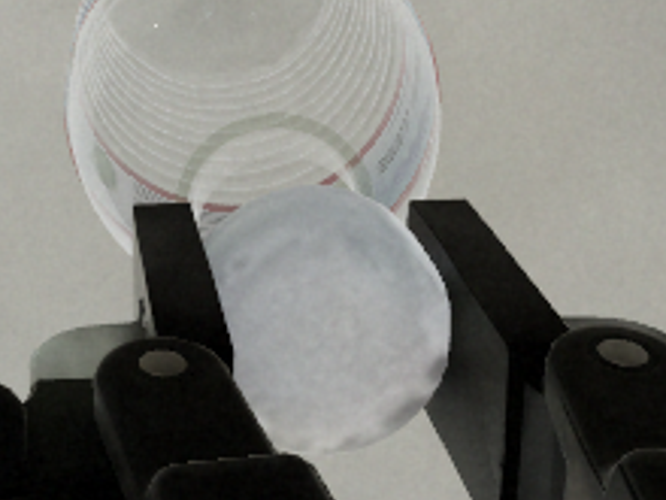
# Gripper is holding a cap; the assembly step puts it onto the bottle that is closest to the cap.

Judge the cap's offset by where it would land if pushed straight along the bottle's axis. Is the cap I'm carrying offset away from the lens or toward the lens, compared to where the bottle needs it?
It's offset toward the lens.
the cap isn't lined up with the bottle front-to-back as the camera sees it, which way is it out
forward, toward the camera
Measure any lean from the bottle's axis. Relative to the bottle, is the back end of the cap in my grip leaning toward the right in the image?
Yes
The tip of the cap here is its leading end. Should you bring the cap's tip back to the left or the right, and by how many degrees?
The right, 6°
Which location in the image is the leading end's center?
(306, 302)
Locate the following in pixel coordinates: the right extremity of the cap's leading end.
(427, 271)
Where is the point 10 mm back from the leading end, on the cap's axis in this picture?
(325, 337)
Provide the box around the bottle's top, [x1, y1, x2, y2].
[196, 157, 366, 314]
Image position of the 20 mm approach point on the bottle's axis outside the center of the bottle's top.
(296, 300)
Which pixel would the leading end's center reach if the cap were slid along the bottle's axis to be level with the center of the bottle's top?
(285, 218)
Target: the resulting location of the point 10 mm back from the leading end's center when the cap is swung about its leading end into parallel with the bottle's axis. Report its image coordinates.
(316, 342)
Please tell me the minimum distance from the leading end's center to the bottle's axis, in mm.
3
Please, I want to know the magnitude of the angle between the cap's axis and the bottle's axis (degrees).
6
